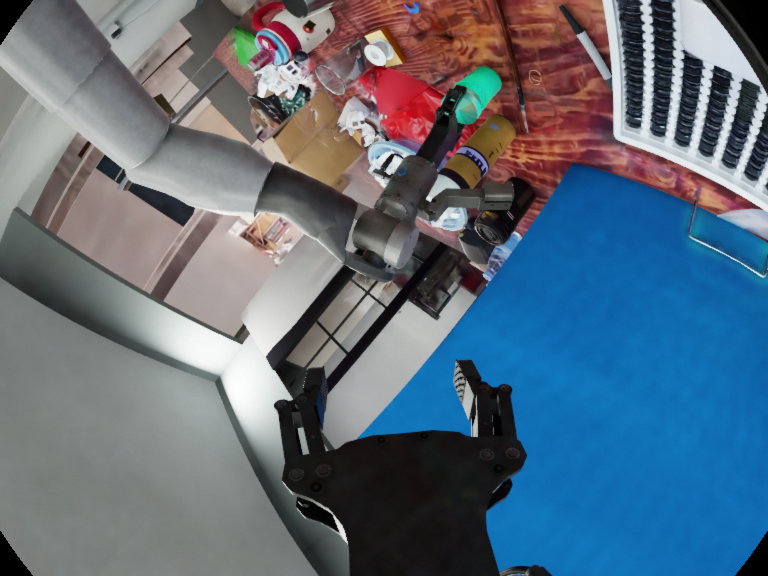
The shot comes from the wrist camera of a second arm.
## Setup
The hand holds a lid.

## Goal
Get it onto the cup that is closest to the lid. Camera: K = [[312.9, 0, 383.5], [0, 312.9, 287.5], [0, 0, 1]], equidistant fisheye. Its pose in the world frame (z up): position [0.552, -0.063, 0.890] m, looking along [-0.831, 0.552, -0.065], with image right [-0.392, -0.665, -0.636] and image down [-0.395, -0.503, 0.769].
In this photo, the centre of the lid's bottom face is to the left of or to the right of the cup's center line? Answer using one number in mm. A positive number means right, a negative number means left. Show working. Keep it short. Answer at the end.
Leading end at (462, 104), cup at (467, 99)
Gap along the axis ≈ 14.2 mm
Pushed straight on, it lands at (467, 100)
Its miss has a component of 1.0 px right
Scale that way ≈ 0.6 px/mm
Offset = 1.0 / 0.6 = 1.7 mm
Answer: 1.7
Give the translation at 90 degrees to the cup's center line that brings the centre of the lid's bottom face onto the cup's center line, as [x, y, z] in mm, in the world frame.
[2.6, -0.4, 0.0]
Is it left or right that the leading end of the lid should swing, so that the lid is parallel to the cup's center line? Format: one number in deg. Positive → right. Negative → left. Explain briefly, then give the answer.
Leading end at (462, 104)
10 mm back along its center line: (460, 108)
If it were straight, that would be at (459, 107)
The difference has a component of 0.8 px right
At about 0.61 px/mm, that's 0.8 / 0.61 = 1.3 mm
Its rear end leans asin(1.3 / 10) = 7° that way, so its leading end points left
Answer: 7
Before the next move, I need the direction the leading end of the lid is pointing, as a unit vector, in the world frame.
[0.05, 0.14, -0.99]
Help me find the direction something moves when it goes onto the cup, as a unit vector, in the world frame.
[0.00, 0.00, -1.00]
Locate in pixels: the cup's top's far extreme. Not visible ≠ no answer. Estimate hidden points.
(459, 106)
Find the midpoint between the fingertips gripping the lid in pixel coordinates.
(462, 103)
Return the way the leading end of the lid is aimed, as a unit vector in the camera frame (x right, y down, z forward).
[0.51, -0.85, 0.11]
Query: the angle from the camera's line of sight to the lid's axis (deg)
48°
